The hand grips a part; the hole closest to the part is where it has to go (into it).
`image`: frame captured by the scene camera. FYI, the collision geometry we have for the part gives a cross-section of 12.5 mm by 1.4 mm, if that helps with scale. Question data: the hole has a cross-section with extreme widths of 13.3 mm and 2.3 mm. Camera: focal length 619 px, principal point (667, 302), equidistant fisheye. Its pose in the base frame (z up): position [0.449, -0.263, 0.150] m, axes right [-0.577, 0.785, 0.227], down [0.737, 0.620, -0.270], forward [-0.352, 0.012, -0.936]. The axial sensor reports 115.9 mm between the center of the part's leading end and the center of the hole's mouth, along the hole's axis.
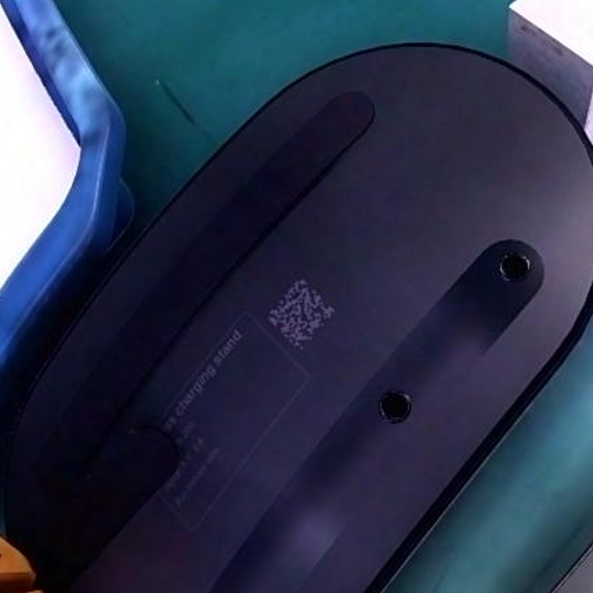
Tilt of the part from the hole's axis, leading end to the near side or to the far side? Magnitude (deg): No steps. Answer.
4° to the near side
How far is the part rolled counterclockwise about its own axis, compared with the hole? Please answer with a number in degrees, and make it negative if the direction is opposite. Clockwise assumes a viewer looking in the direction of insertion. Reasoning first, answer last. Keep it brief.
Across its leading end, its midline runs from (156, 422) to (183, 453)
Matched to the hole, that would run from (160, 421) to (179, 454)
So it's rolled about 28° clockwise
So: -28
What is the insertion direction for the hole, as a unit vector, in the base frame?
[-1.00, 0.00, 0.00]
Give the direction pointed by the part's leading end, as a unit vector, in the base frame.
[-0.99, 0.17, -0.01]
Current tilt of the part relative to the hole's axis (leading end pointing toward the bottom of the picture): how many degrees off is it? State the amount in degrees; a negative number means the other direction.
9
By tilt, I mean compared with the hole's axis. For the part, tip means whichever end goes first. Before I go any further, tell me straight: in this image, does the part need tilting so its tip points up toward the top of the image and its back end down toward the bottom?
Yes
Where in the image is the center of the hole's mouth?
(541, 39)
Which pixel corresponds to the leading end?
(169, 438)
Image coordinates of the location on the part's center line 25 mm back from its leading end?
(98, 511)
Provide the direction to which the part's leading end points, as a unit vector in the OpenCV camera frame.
[0.70, -0.62, 0.36]
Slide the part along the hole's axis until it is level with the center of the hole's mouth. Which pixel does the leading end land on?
(543, 41)
